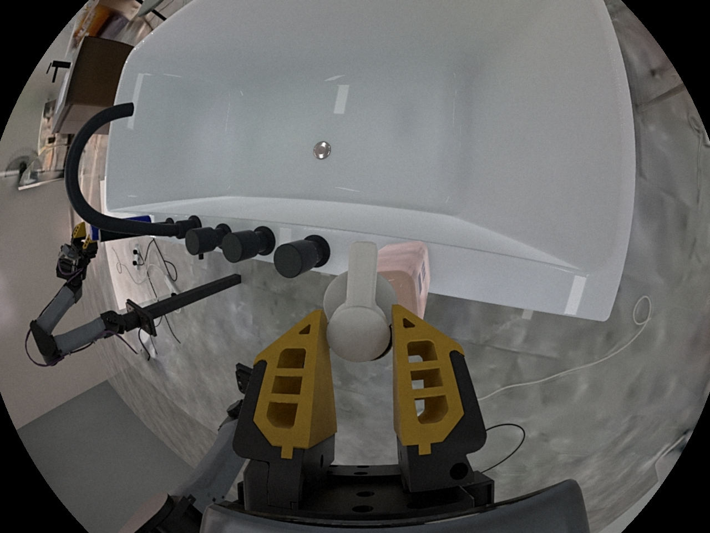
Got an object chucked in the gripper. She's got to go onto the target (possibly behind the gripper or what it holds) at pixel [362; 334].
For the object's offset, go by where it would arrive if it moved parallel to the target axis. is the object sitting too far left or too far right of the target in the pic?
too far right

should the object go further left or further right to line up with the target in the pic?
further left

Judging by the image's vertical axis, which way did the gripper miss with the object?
Up

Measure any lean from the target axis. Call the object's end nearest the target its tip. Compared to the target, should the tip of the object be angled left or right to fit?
Right.

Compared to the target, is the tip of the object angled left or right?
Left.
